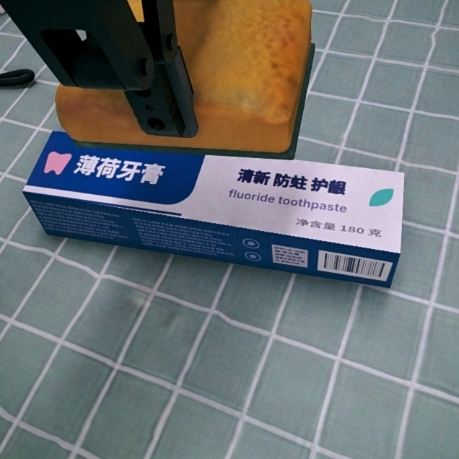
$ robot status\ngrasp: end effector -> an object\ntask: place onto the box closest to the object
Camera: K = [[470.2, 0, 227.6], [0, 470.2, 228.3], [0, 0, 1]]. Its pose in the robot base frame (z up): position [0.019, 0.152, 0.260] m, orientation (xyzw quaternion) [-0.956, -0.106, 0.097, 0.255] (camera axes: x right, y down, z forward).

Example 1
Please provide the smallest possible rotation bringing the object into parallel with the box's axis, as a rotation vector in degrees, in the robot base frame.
[0, 3, 0]
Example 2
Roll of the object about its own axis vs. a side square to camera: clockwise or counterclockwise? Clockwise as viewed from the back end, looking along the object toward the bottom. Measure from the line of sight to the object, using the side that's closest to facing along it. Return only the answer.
clockwise
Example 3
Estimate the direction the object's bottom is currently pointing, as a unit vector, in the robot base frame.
[0.05, 0.01, -1.00]
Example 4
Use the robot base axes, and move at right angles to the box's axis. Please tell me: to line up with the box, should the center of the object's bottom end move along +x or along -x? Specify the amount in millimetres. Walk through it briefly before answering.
Move right ≈ -9.2 mm, along [0.88, 0.47, 0.00]
Move to the far side ≈ 5.2 mm, along [-0.47, 0.88, 0.00]
x: -9.2 × 0.88 + 5.2 × -0.47 = -10.5 mm
Answer: -x, 10.5 mm
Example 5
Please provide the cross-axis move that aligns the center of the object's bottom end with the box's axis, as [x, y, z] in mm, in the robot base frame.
[-10.5, 0.2, 0.0]
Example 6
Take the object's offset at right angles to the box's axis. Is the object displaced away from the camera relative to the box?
No
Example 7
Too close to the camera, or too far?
Too close.
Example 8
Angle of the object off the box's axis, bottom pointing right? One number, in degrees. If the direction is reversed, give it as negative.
2
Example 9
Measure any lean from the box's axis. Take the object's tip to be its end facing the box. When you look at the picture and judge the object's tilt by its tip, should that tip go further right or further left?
The tip should go further left.
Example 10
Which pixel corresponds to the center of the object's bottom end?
(197, 98)
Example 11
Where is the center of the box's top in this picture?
(201, 183)
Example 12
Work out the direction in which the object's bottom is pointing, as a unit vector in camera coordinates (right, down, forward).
[0.18, 0.51, 0.84]
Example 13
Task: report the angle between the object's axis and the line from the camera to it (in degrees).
48°
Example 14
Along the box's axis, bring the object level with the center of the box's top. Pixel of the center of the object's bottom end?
(219, 185)
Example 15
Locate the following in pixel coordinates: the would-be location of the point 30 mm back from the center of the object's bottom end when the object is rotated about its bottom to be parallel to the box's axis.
(183, 41)
